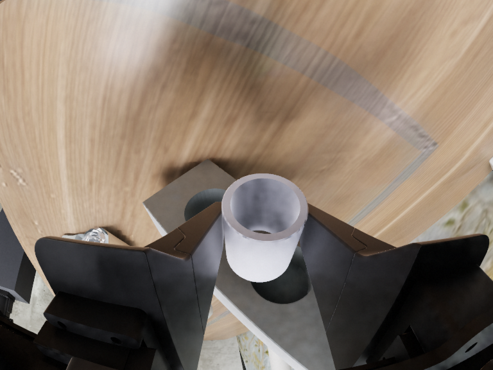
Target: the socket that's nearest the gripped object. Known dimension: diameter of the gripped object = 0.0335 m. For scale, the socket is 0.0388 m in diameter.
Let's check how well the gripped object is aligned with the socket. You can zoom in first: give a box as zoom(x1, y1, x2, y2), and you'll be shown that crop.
zoom(140, 170, 340, 370)
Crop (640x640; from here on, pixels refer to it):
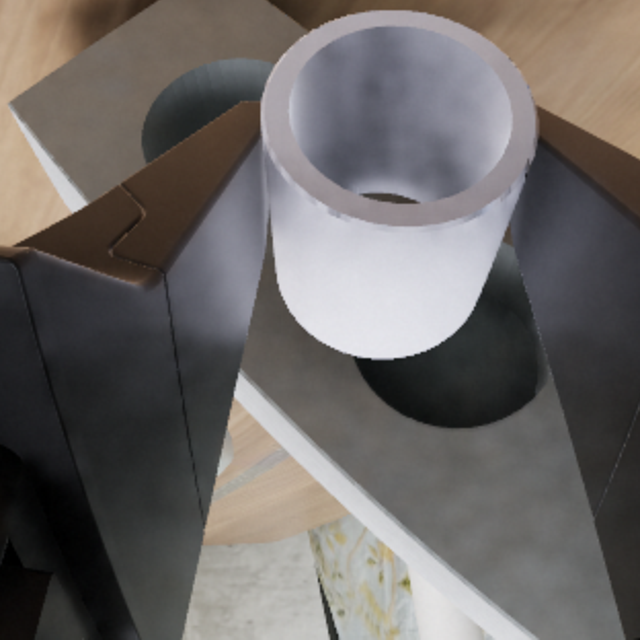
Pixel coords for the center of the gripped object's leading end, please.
(380, 262)
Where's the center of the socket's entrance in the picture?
(456, 324)
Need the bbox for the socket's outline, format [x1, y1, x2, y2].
[348, 230, 562, 428]
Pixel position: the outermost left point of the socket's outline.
(350, 311)
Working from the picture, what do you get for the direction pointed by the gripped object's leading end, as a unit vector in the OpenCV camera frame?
[-0.02, 0.67, 0.74]
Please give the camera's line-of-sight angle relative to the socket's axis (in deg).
22°
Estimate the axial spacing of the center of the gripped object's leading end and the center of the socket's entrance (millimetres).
18.9 mm
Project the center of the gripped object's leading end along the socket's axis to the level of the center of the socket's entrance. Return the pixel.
(379, 307)
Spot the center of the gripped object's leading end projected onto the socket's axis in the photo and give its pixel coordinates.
(467, 282)
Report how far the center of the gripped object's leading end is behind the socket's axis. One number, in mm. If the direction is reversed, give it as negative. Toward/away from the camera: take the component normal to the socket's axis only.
+1.6
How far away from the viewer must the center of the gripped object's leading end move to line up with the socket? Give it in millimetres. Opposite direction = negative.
-1.6
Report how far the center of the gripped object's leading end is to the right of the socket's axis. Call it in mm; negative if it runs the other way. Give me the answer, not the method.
-14.3
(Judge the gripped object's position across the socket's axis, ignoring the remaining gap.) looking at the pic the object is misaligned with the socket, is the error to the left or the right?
to the left
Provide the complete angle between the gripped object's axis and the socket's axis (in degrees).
3°
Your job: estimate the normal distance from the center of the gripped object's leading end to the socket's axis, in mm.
14.4 mm
